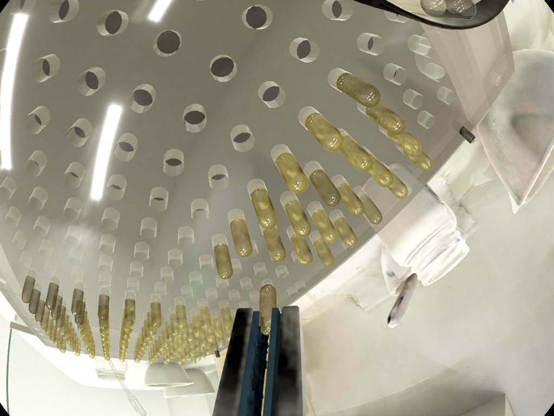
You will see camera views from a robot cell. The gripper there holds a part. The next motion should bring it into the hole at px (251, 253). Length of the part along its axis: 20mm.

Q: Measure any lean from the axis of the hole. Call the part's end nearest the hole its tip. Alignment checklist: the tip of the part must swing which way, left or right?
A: left

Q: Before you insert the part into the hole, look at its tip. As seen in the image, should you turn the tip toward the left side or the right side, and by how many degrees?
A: The left side, 16 degrees

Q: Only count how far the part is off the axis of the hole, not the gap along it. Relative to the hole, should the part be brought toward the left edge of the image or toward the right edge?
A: It should be brought toward the left edge.

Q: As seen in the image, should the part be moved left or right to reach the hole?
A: Left

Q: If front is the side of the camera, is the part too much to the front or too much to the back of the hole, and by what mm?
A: Too much to the front, 7.9 mm.

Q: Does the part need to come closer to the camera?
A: No.

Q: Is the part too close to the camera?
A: Yes.
